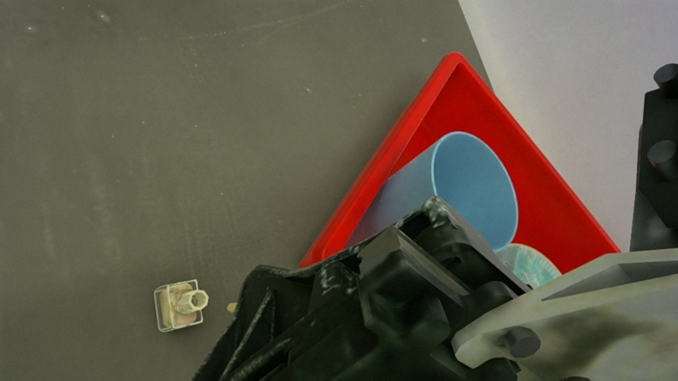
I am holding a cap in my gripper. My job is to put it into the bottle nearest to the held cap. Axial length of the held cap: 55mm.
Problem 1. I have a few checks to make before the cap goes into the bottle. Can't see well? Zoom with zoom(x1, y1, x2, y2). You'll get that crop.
zoom(160, 260, 260, 360)
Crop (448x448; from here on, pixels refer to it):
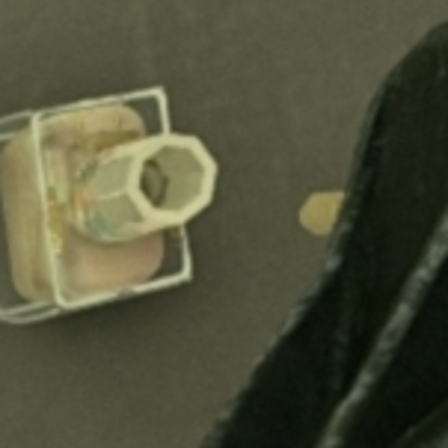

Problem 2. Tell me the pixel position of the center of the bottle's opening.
[171, 178]

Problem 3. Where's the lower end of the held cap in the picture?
[307, 216]

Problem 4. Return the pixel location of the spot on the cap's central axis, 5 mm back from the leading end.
[327, 212]

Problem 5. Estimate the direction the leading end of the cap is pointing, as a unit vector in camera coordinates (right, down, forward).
[-0.65, 0.30, 0.70]

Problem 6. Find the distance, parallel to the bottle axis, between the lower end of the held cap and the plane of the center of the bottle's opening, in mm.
23.7 mm

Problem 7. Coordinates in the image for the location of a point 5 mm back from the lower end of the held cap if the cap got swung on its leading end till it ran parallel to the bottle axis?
[323, 213]

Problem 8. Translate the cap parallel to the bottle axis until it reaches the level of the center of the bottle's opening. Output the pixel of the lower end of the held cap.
[239, 230]

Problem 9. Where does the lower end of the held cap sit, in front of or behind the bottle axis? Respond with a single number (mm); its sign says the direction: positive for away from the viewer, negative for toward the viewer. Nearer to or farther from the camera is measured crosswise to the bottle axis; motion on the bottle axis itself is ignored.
7.2

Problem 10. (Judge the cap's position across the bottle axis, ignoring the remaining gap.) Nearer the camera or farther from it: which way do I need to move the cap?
Nearer the camera.

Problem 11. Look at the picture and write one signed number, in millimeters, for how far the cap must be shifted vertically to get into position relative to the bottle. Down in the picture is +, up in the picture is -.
-8.2 mm

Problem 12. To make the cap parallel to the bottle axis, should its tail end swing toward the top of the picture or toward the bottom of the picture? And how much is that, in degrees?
0.1° down

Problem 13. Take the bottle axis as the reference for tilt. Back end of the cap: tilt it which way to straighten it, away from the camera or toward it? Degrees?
Toward the camera, 6.7°

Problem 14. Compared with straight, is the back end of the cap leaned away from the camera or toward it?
Away from the camera
